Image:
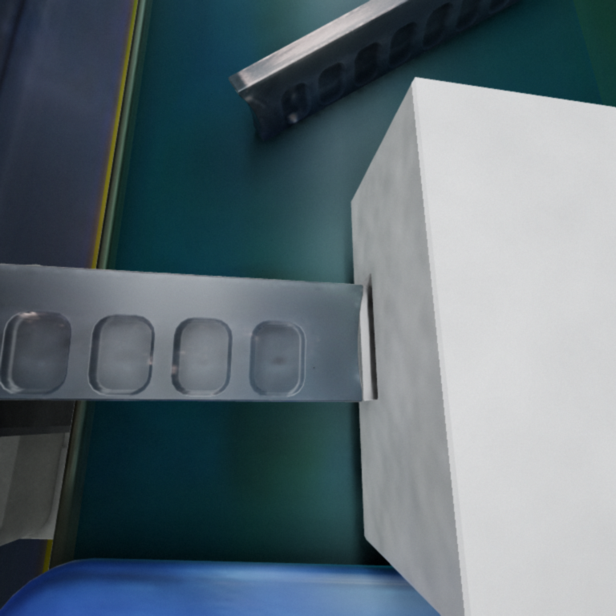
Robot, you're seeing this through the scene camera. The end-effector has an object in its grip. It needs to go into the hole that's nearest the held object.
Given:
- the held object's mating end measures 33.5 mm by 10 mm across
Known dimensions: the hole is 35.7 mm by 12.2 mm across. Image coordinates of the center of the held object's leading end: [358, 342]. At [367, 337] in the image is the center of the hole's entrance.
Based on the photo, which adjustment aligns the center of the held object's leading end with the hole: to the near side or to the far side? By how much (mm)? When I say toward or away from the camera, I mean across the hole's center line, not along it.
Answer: 2.7 mm to the near side
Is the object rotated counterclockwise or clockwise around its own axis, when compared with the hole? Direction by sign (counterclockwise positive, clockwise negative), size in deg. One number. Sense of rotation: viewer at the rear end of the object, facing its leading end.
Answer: -8
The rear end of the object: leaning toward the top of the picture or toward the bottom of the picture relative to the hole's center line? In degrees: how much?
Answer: 0°
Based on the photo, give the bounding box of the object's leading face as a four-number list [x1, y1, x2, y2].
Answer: [353, 284, 363, 402]
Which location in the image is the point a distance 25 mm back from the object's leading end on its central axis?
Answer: [274, 340]
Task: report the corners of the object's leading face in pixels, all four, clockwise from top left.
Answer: [353, 290], [363, 284], [363, 402], [353, 398]
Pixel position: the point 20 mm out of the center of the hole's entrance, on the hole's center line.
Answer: [299, 335]
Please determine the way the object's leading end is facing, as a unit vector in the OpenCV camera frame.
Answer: [0.99, 0.04, 0.16]
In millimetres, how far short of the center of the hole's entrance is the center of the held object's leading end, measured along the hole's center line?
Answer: 1.9 mm
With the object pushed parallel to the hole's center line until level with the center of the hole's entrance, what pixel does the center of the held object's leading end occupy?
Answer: [364, 342]
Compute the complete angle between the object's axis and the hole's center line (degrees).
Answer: 0
